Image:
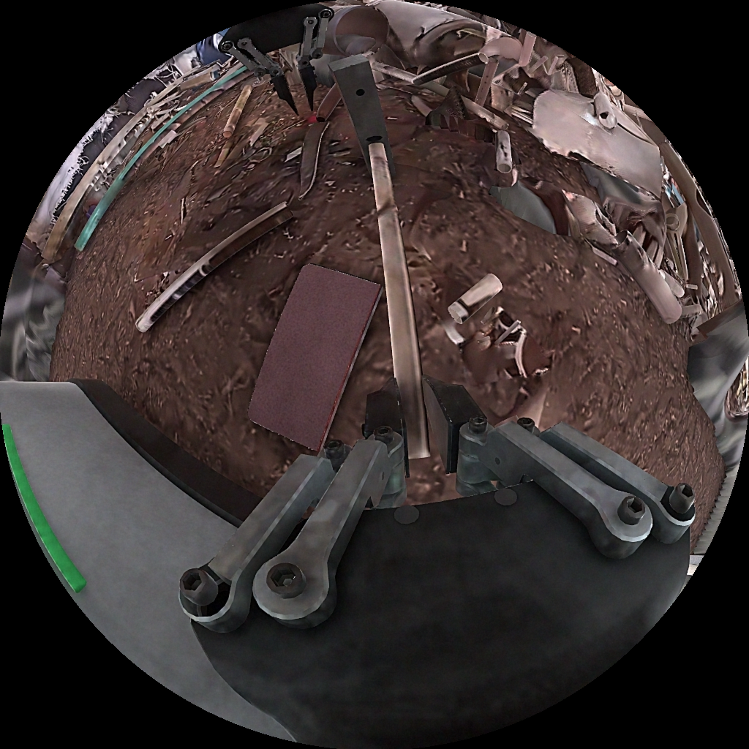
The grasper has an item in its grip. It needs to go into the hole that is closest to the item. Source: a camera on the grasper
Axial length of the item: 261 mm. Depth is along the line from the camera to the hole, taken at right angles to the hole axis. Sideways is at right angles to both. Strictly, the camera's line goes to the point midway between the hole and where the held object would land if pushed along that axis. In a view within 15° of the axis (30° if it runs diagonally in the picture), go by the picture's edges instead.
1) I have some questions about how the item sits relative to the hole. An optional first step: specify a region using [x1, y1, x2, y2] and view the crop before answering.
[310, 100, 410, 200]
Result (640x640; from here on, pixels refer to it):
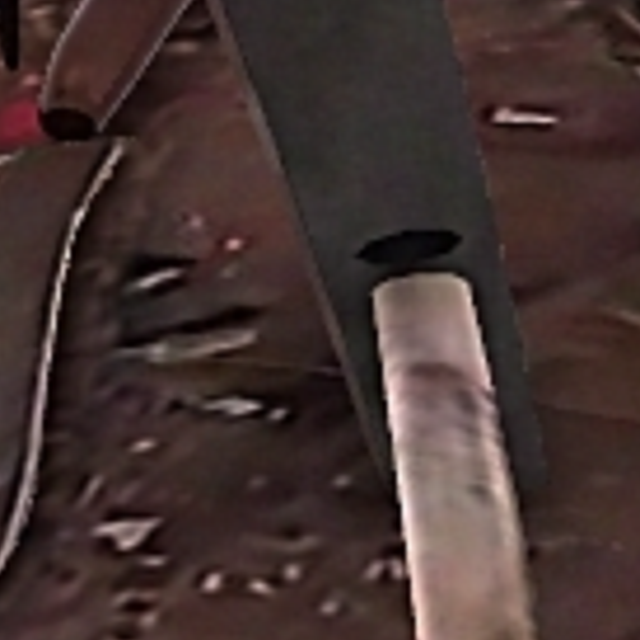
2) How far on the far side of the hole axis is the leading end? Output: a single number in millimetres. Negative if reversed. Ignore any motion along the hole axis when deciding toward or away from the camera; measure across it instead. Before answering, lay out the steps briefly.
Leading end at (419, 286), hole at (409, 247)
Gap along the axis ≈ 11.3 mm
Pushed straight in, it lands at (398, 248)
Its miss has a component of 3.5 px toward the camera
Scale that way ≈ 4.68 px/mm
Offset = 3.5 / 4.68 = 0.7 mm
=> -0.7
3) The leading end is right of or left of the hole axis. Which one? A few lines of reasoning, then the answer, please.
Leading end at (419, 286), hole at (409, 247)
Gap along the axis ≈ 11.3 mm
Pushed straight in, it lands at (398, 248)
Its miss has a component of 10.6 px left
Scale that way ≈ 6.51 px/mm
Offset = 10.6 / 6.51 = 1.6 mm
=> left
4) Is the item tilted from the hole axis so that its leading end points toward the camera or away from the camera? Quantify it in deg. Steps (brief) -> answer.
Leading end at (419, 286)
50 mm back along its center line: (448, 444)
If it were straight, that would be at (529, 488)
The difference has a component of 62.2 px toward the camera
At about 4.96 px/mm, that's 62.2 / 4.96 = 12.5 mm
Its tail end leans asin(12.5 / 50) = 14° that way, so its leading end points away from the camera
=> away, 14°
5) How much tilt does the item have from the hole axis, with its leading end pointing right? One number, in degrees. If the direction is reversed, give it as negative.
8
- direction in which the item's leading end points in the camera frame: [-0.07, -0.97, 0.22]
